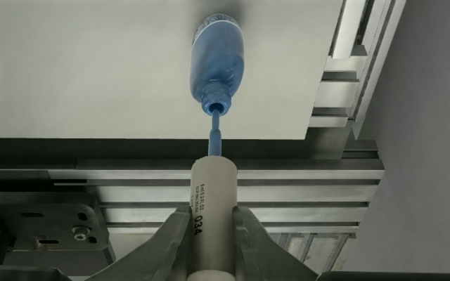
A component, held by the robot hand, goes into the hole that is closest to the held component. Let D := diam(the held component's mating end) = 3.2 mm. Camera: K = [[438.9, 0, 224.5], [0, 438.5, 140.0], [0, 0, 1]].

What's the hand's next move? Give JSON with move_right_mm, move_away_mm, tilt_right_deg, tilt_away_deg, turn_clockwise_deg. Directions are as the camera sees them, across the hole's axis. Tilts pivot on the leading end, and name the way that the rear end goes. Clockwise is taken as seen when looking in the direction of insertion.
{"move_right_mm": 0.2, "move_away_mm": 0.2, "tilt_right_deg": 1, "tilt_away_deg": 4, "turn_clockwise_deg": 0}
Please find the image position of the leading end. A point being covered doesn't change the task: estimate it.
(215, 110)
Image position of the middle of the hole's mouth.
(216, 108)
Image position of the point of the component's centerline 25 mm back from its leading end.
(214, 152)
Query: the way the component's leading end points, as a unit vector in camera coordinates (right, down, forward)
[0.00, -0.70, 0.71]
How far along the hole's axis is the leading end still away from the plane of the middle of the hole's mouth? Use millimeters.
1.0 mm
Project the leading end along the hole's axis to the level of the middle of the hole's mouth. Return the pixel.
(215, 108)
